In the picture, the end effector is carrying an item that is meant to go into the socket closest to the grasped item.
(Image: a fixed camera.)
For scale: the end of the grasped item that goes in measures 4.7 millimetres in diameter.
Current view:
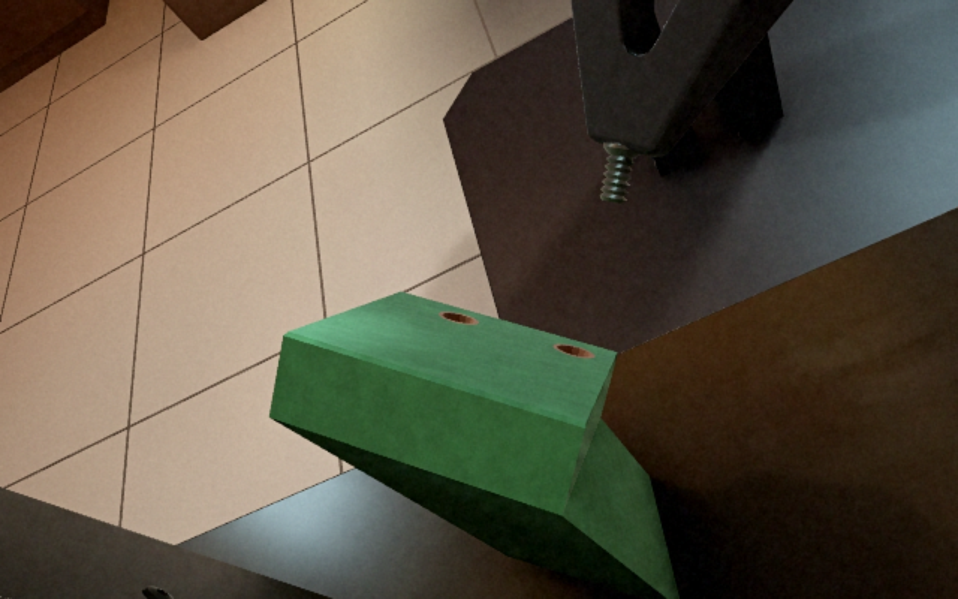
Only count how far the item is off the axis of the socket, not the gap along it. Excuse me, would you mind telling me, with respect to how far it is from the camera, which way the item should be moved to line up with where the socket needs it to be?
Farther from the camera

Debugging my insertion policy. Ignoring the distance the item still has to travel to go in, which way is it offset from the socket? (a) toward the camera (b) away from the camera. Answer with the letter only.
a

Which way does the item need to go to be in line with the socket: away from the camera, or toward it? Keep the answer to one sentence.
It needs to go away from the camera.

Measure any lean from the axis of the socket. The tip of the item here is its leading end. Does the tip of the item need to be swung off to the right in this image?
No.

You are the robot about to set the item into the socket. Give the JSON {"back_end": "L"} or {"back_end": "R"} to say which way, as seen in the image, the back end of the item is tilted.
{"back_end": "L"}
